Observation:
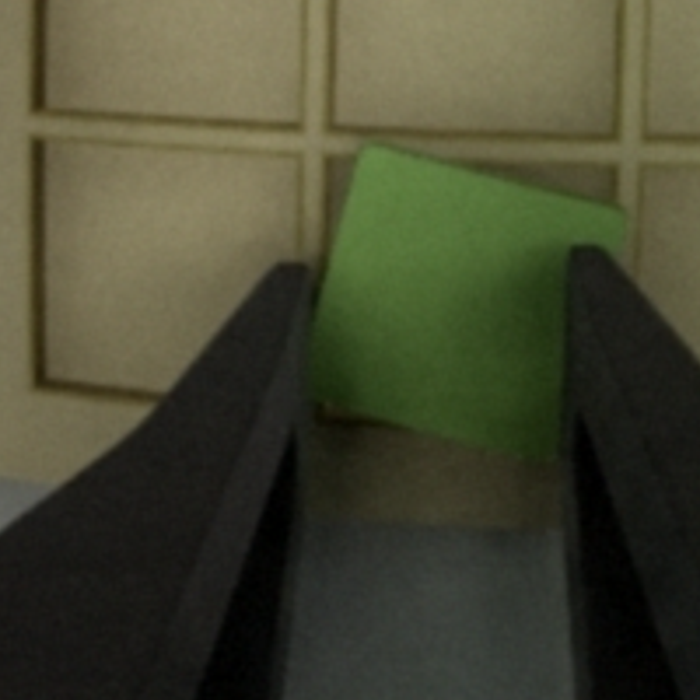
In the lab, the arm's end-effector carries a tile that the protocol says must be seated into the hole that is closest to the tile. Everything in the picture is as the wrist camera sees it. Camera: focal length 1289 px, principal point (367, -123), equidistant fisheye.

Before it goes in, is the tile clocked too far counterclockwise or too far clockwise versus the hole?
clockwise
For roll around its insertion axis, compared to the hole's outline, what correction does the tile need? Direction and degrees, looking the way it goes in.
Counterclockwise 13°
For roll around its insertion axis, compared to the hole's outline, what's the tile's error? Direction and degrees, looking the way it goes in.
Clockwise 13°
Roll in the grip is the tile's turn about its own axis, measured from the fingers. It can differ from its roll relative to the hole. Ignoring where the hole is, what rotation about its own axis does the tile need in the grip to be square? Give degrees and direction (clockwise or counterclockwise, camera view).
14° counterclockwise
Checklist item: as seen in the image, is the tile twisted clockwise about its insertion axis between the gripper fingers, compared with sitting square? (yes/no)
Yes
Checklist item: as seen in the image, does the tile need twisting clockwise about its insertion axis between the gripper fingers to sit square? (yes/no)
No
